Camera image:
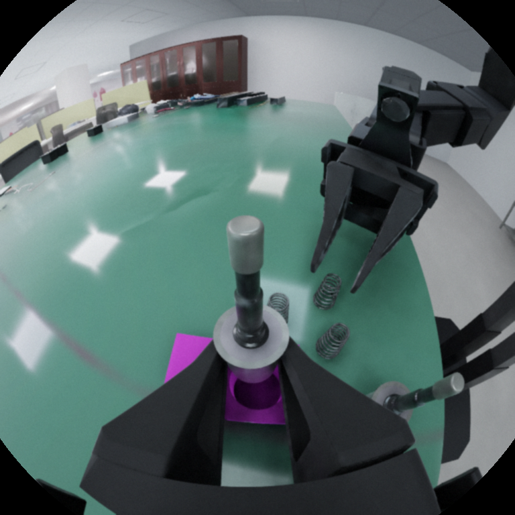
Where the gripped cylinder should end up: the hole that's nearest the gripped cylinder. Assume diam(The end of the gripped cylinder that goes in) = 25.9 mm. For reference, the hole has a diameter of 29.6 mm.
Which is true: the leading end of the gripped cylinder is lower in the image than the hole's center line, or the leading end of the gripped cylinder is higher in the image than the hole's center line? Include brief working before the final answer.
Leading end at (252, 361), hole at (258, 382)
Gap along the axis ≈ 2.0 mm
Pushed straight in, it lands at (252, 362)
Its miss has a component of 19.5 px toward the top of the picture
Scale that way ≈ 1.78 px/mm
Offset = 19.5 / 1.78 = 11.0 mm
Final answer: higher
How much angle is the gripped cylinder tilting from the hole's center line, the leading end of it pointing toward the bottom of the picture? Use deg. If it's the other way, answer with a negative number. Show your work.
Leading end at (252, 361)
50 mm back along its center line: (249, 308)
If it were straight, that would be at (252, 319)
The difference has a component of 10.7 px toward the top of the picture
At about 2.63 px/mm, that's 10.7 / 2.63 = 4.1 mm
Its top leans asin(4.1 / 50) = 5° that way, so its leading end points toward the bottom of the picture
Final answer: 5
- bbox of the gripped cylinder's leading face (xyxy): [229, 341, 276, 383]
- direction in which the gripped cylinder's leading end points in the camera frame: [0.01, 0.75, 0.67]
